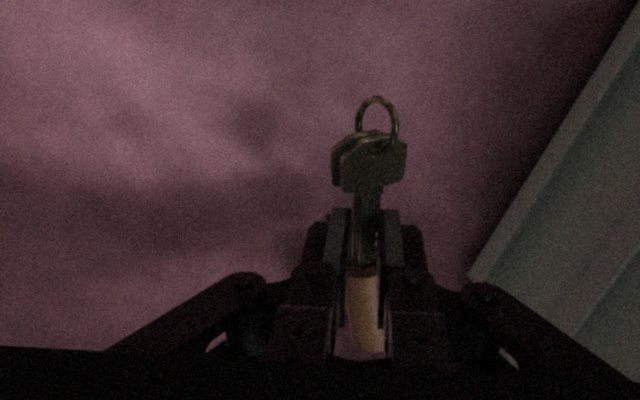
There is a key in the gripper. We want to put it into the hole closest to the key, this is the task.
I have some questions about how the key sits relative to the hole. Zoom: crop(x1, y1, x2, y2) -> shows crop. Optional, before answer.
crop(320, 160, 440, 280)
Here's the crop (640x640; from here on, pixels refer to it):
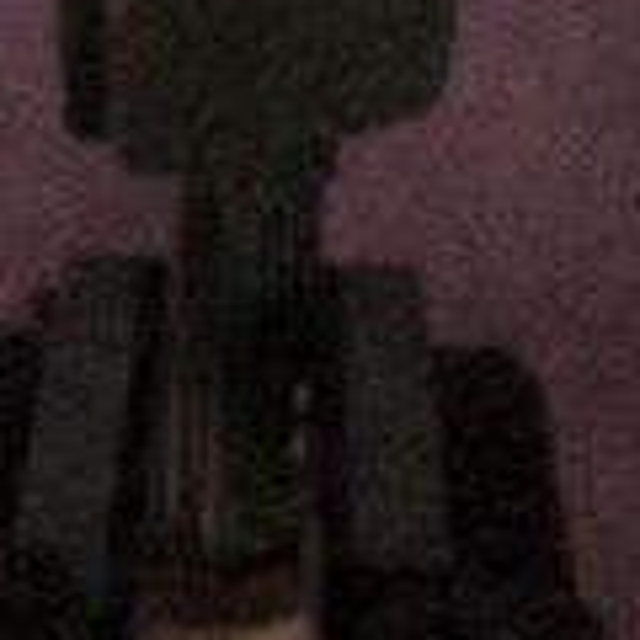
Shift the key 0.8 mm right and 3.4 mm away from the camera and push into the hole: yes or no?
No. Swing the key's rear end 6 degrees left and 20 degrees away from the camera, pivoting on its leading end. Then make that move, and slide it straight in.
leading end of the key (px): (229, 525)
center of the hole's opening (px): (243, 545)
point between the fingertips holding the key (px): (236, 447)
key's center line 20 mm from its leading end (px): (237, 339)
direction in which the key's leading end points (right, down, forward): [0.03, 0.66, 0.75]
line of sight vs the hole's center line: 55 degrees
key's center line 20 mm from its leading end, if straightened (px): (194, 273)
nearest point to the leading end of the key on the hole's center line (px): (236, 495)
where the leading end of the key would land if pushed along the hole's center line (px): (235, 575)
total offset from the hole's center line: 3.5 mm
